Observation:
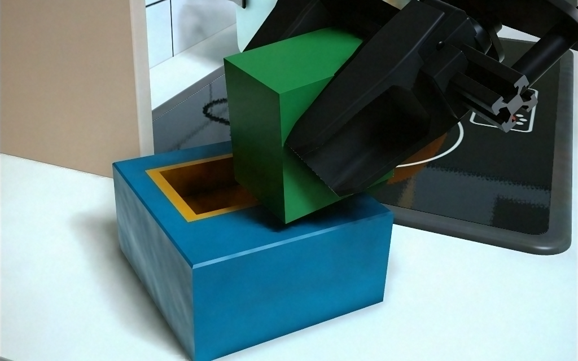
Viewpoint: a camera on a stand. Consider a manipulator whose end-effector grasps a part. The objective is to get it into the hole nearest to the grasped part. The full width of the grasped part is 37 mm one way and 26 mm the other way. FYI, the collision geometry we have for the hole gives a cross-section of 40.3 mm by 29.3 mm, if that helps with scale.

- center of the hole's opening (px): (238, 178)
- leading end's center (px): (313, 178)
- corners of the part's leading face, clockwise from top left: (234, 179), (337, 139), (393, 176), (285, 224)
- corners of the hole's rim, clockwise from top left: (158, 171), (273, 148), (320, 185), (196, 214)
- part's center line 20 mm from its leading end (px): (312, 116)
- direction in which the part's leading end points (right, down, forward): [0.04, 0.83, 0.56]
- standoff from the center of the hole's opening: 7.0 mm
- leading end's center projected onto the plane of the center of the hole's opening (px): (312, 199)
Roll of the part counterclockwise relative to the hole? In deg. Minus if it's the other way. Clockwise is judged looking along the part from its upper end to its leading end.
+4
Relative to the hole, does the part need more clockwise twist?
Yes.
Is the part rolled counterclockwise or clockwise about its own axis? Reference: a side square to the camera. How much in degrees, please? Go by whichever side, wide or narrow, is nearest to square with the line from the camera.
35 deg counterclockwise
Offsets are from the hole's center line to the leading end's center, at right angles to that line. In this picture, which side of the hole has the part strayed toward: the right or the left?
It has strayed toward the right.
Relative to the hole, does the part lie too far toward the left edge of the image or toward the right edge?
It lies too far toward the right edge.
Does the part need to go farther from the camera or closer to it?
Farther from the camera, by 11.8 mm.
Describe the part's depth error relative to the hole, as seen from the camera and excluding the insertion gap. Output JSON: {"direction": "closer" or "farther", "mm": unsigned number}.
{"direction": "closer", "mm": 11.8}
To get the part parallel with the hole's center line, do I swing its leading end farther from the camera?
no
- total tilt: 8 deg
